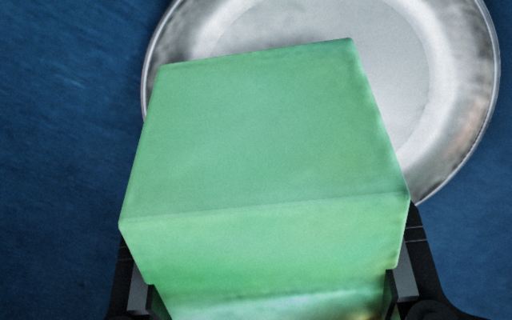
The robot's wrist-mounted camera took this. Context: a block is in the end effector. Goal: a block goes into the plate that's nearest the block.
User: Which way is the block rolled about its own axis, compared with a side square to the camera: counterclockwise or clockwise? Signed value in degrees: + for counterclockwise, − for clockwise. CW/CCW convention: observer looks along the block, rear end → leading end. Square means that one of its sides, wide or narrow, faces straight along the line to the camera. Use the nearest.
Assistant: +5

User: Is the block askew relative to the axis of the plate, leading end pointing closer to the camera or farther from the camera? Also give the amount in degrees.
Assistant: closer, 6°

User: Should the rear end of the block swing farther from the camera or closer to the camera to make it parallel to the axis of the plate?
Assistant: closer

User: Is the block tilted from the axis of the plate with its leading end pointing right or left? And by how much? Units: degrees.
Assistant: right, 1°

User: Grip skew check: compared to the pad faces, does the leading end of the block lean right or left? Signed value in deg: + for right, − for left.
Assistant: 0

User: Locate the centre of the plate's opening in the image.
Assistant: (316, 117)

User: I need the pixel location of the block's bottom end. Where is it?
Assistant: (262, 128)

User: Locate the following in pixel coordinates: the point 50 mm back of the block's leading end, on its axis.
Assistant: (263, 231)

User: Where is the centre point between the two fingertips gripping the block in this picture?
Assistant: (267, 204)

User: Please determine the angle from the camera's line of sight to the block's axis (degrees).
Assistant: 39°

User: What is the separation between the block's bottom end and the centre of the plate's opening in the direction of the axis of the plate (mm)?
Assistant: 6.3 mm

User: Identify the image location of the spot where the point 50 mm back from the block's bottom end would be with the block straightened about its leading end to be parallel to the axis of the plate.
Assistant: (263, 220)

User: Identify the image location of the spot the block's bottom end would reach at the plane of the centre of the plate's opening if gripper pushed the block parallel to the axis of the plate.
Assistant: (262, 119)

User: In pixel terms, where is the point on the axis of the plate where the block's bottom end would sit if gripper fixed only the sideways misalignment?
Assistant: (318, 126)

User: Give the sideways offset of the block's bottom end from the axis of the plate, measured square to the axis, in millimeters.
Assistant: 21.3 mm
